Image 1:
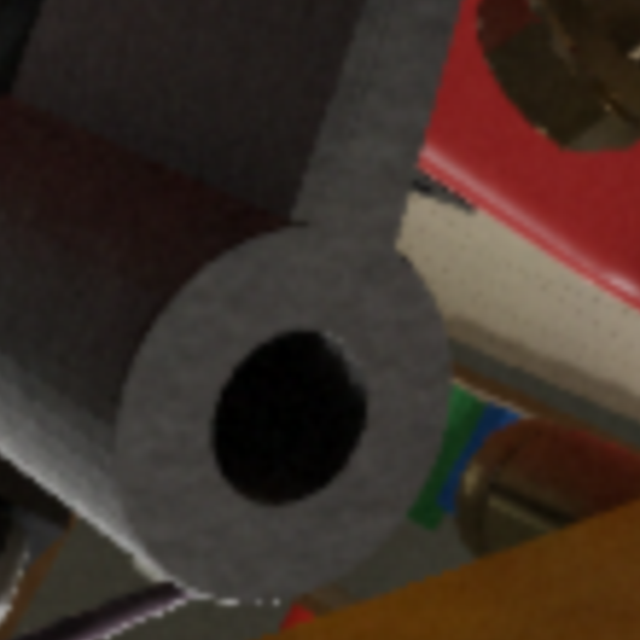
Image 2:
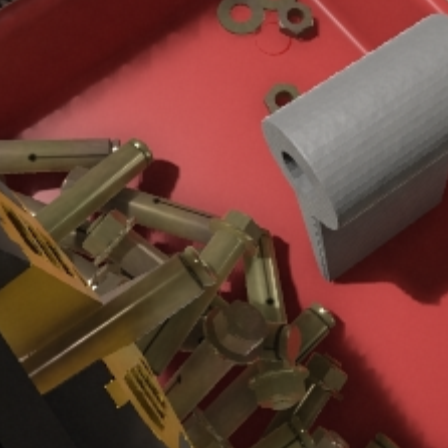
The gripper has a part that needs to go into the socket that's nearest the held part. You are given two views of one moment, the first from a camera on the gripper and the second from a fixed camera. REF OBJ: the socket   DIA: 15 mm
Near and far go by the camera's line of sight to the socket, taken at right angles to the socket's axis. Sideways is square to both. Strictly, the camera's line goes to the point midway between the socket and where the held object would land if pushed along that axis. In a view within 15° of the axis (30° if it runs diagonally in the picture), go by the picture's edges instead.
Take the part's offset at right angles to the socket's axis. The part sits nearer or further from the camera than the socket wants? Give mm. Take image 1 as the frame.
Nearer, 4.2 mm.
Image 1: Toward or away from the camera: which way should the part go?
Away from the camera
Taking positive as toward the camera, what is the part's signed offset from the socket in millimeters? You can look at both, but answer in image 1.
+4.2 mm
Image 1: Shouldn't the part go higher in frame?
No
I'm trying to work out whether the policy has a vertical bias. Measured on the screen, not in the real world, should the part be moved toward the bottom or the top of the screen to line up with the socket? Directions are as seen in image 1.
Bottom
